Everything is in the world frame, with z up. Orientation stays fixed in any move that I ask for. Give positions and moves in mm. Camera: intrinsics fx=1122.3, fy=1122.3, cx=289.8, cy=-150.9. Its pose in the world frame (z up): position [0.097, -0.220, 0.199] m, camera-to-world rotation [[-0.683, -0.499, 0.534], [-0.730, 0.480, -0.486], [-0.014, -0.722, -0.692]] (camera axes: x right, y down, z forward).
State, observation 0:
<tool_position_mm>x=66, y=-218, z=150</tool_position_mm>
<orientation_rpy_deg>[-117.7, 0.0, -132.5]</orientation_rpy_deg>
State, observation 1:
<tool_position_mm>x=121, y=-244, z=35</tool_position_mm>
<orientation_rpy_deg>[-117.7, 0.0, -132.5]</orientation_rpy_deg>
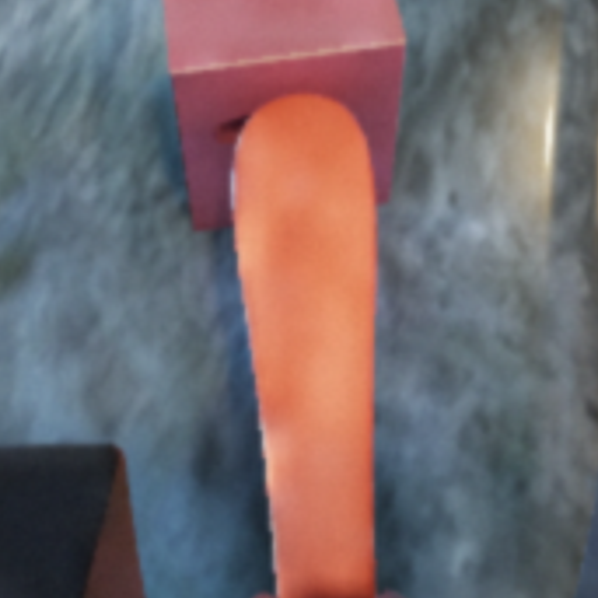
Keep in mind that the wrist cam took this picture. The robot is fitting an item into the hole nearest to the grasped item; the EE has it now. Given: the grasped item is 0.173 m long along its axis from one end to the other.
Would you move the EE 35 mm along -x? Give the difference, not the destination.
x=-35, y=0, z=0
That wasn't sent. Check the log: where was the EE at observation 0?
x=66, y=-218, z=150
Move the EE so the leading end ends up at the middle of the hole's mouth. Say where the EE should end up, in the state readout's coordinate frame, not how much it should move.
x=123, y=-241, z=28
